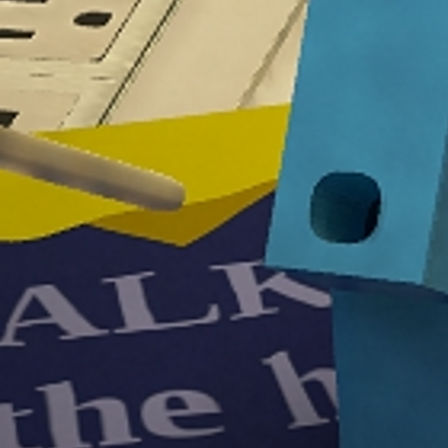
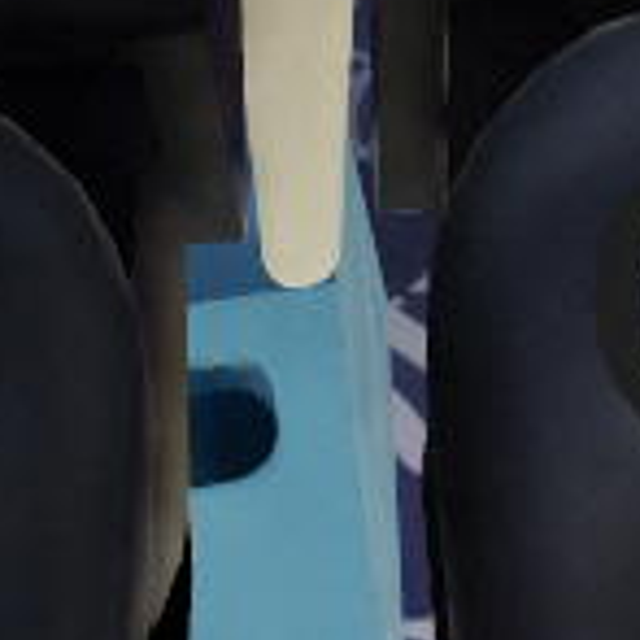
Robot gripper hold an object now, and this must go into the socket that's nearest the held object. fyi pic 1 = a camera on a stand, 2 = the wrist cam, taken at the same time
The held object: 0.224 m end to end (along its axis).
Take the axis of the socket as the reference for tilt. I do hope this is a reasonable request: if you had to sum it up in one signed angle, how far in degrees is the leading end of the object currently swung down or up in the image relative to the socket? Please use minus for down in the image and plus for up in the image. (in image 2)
-2°
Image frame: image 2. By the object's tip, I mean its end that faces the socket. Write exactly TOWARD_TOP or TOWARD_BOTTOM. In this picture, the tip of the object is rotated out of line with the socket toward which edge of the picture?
TOWARD_BOTTOM
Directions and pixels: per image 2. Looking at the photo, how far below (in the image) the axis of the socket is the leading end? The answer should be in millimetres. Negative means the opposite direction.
-4.9
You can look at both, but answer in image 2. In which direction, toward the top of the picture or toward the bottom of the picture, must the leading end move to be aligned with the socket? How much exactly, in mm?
down, 4.9 mm
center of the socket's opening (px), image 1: (345, 207)
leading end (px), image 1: (172, 196)
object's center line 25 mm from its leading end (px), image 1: (53, 162)
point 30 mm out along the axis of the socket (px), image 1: (215, 160)
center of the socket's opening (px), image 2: (207, 420)
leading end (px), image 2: (301, 260)
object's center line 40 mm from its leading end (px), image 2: (295, 68)
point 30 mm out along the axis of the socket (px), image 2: (189, 333)
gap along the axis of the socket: 26.1 mm
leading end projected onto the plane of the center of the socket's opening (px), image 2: (306, 342)
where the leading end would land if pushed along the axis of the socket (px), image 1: (286, 236)
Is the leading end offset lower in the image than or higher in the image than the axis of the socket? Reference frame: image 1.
lower
